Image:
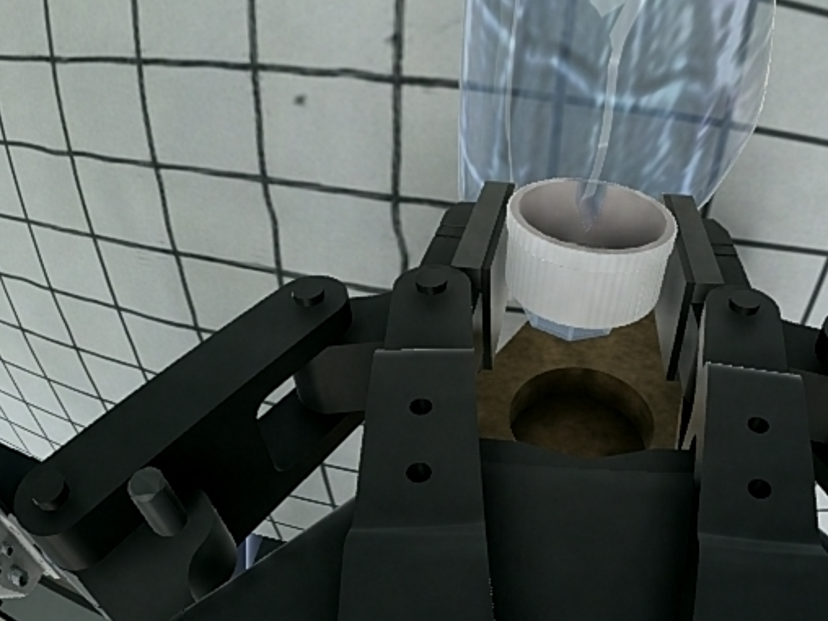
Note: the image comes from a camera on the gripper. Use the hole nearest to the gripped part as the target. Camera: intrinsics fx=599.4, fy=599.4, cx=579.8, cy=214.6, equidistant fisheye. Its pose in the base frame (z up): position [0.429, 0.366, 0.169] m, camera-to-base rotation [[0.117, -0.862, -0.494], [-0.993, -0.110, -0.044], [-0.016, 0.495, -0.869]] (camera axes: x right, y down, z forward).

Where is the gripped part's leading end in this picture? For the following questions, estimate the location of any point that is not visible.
[581, 285]
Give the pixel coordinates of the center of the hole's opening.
[582, 418]
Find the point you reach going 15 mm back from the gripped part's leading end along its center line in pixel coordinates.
[592, 218]
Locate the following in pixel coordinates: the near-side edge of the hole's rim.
[572, 475]
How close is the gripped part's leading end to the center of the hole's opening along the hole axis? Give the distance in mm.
28.5 mm
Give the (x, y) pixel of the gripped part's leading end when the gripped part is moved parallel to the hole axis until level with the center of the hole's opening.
[565, 383]
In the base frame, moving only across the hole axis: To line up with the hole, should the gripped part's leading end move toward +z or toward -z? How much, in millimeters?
+z, 10.1 mm
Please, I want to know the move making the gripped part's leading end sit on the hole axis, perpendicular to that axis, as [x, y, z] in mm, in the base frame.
[-0.1, -4.2, 10.1]
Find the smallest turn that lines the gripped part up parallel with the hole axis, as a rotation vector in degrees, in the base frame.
[0, -4, 0]
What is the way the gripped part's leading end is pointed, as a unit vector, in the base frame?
[-1.00, 0.01, 0.07]
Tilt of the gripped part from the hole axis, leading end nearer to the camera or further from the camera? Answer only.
Nearer
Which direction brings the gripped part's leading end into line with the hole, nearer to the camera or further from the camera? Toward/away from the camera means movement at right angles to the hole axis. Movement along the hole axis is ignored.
Nearer
